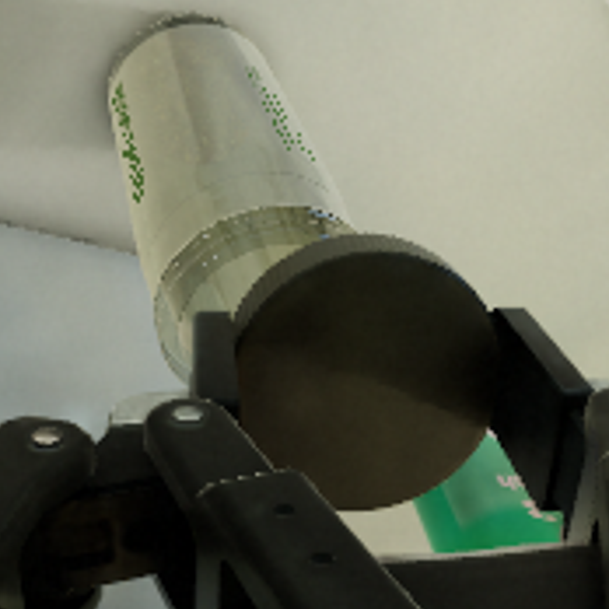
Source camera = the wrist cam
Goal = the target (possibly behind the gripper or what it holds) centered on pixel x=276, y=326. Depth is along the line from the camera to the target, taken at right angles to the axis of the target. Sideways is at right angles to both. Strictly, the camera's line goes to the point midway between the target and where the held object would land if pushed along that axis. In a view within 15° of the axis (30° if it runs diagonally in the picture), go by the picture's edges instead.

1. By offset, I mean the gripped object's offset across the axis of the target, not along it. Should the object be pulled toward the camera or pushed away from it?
pulled

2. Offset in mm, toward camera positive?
-4.8 mm

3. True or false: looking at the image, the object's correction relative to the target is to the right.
False

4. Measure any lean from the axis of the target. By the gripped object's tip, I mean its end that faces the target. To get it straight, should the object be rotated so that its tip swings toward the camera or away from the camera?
Toward the camera

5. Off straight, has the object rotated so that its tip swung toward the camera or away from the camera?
Away from the camera
